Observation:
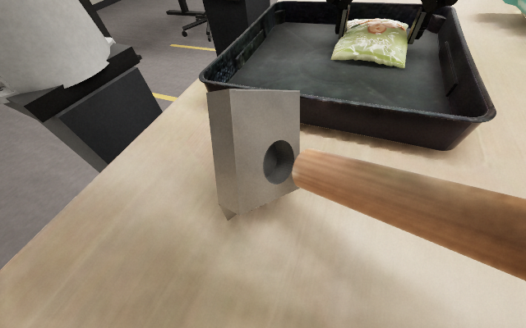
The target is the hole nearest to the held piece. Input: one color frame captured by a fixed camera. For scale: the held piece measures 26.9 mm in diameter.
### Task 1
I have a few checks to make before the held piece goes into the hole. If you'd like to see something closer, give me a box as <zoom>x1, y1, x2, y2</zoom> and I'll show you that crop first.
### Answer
<zoom>190, 0, 510, 320</zoom>
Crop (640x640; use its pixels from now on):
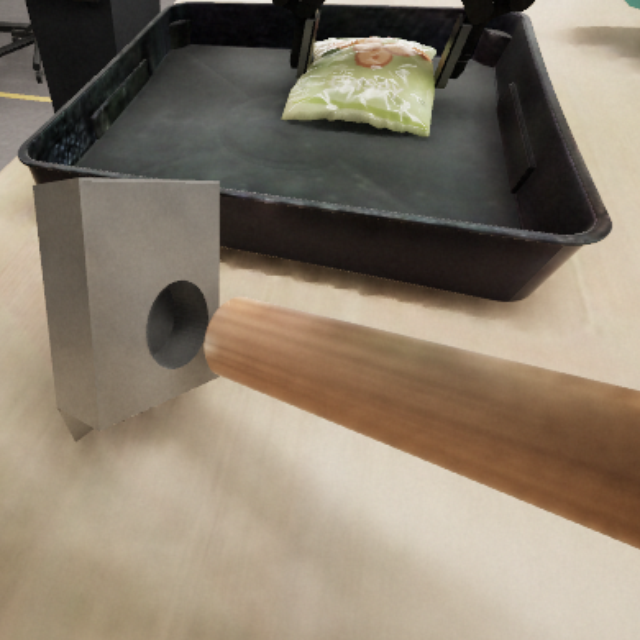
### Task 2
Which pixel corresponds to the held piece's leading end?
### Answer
(227, 335)
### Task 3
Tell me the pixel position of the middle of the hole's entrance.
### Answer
(179, 325)
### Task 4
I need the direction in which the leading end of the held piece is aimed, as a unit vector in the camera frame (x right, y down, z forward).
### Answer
[-0.67, -0.25, 0.70]
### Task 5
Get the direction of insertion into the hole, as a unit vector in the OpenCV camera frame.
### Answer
[-0.67, -0.16, 0.72]
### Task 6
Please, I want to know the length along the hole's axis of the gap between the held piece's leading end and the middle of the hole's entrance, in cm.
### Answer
1.41 cm
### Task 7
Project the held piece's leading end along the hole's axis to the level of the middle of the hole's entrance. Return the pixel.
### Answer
(195, 328)
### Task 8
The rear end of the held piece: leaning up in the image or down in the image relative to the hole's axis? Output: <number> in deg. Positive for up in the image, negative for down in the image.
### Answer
-5
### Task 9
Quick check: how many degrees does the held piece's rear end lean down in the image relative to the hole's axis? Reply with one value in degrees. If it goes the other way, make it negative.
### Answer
5
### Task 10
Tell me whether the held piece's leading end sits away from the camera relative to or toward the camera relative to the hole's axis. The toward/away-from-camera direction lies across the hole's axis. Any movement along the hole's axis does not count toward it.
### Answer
Away
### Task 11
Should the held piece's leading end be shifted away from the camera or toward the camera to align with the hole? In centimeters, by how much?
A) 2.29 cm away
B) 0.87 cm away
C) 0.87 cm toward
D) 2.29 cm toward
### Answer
C
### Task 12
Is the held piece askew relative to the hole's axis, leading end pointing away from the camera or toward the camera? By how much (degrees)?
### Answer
Toward, 1°
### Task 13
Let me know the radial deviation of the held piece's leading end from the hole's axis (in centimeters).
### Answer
0.87 cm
